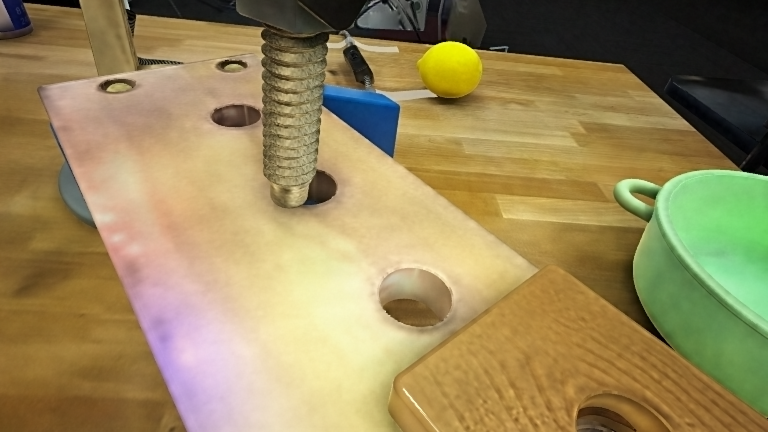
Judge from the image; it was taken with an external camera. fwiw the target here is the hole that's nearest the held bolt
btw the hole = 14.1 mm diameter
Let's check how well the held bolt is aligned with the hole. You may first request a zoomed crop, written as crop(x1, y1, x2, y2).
crop(110, 0, 430, 320)
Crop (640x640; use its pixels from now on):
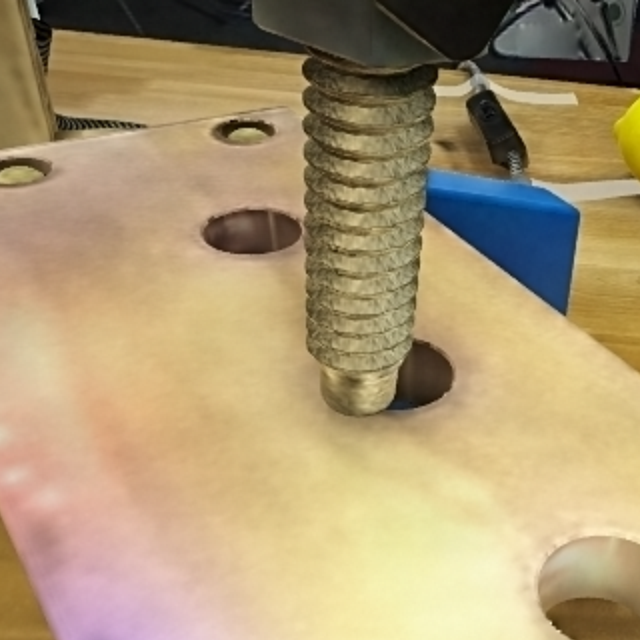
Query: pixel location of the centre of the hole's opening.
(395, 371)
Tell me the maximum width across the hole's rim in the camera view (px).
118
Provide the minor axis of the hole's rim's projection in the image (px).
70
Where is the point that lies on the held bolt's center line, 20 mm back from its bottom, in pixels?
(363, 246)
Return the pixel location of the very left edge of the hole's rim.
(335, 373)
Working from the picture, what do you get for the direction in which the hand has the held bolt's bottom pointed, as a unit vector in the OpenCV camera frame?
[-0.18, 0.71, 0.68]
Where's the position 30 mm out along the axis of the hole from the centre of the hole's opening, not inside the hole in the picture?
(389, 130)
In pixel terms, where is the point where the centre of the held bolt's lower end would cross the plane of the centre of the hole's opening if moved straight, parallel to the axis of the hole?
(358, 400)
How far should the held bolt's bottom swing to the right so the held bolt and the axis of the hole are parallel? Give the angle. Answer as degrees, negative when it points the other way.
4
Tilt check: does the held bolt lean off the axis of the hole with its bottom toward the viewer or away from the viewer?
away
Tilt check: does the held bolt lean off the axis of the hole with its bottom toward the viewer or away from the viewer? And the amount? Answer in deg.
3° away
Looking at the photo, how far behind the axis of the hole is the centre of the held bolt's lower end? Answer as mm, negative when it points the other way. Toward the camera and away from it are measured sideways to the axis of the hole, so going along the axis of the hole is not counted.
-5.4
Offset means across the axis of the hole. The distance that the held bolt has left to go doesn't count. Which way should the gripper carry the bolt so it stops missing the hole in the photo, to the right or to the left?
It should carry it to the right.
